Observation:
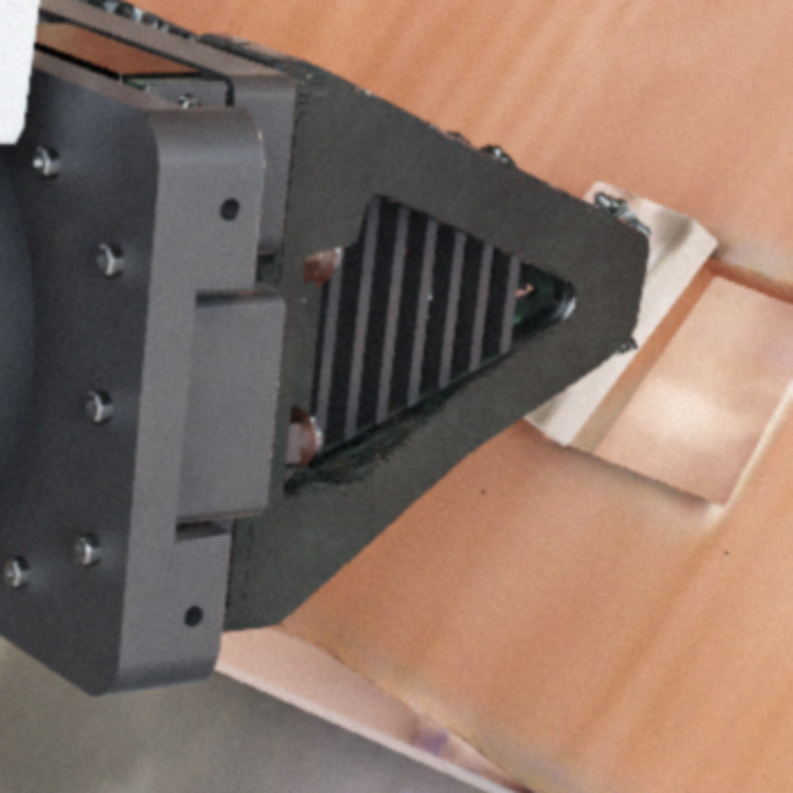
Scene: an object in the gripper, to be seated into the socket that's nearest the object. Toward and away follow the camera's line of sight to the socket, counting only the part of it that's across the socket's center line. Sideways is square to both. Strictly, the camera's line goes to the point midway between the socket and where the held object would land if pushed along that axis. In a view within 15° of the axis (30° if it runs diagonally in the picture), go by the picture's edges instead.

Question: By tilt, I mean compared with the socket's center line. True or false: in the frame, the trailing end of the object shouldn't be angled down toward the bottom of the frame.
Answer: False

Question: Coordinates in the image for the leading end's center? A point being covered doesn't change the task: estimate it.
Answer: [597, 318]

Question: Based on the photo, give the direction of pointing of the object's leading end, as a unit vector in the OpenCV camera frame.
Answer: [0.65, 0.45, 0.61]

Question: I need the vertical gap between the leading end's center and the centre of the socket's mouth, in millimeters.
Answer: 3 mm

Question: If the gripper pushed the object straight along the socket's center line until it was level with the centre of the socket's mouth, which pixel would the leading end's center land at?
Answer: [612, 329]

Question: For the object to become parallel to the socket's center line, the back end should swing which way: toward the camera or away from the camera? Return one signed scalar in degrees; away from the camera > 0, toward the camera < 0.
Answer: 1

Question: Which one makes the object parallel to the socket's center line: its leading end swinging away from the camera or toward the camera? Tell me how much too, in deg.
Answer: Toward, 1°

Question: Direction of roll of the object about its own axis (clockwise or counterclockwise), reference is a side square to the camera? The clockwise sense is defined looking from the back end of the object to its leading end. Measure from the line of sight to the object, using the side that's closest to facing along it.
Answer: Counterclockwise

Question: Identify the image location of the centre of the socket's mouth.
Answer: [690, 367]

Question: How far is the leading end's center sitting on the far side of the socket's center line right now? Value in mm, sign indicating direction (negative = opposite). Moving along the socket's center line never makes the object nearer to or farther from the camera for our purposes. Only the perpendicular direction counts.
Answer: 17

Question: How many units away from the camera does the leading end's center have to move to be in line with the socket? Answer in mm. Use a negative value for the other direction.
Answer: -17
